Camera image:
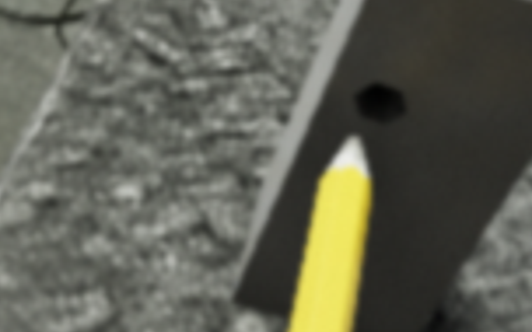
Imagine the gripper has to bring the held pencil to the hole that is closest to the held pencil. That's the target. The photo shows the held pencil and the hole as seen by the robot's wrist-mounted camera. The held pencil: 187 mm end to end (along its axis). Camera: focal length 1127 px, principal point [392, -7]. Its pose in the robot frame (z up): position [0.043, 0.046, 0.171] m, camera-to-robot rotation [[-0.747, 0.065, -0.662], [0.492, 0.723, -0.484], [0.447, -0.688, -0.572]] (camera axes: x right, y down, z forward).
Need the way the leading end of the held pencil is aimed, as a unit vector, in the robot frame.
[-0.66, -0.75, -0.09]
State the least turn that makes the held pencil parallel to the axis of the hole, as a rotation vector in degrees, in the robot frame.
[-4, 3, 1]
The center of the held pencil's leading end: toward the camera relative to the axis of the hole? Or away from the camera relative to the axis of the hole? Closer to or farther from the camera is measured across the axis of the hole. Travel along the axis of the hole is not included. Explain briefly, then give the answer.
Leading end at [354, 139], hole at [380, 103]
Gap along the axis ≈ 4.8 mm
Pushed straight in, it lands at [358, 117]
Its miss has a component of 17.5 px away from the camera
Scale that way ≈ 4.72 px/mm
Offset = 17.5 / 4.72 = 3.7 mm
So: away
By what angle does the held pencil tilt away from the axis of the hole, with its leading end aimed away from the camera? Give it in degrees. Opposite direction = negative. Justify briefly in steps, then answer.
Leading end at [354, 139]
30 mm back along its center line: [328, 284]
If it were straight, that would be at [324, 298]
The difference has a component of 13.7 px toward the camera
At about 4.84 px/mm, that's 13.7 / 4.84 = 2.8 mm
Its tail end leans asin(2.8 / 30) = 5° that way, so its leading end points away from the camera
So: 5
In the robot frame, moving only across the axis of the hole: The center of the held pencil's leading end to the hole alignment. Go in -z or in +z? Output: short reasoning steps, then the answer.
Move right ≈ 2.9 mm, along [-0.72, 0.61, 0.32]
Move away from the camera ≈ -3.7 mm, along [-0.24, 0.20, -0.95]
z: 2.9 × 0.32 + -3.7 × -0.95 = 4.4 mm
So: +z
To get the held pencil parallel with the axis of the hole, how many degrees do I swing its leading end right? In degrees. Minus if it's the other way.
1
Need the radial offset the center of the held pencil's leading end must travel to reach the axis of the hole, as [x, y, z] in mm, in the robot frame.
[-1.2, 1.0, 4.4]
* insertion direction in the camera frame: [0.11, -0.59, 0.80]
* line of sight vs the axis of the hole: 43 degrees
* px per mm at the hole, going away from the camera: 4.8
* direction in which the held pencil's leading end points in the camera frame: [0.08, -0.52, 0.85]
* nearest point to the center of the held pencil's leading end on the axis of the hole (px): [376, 125]
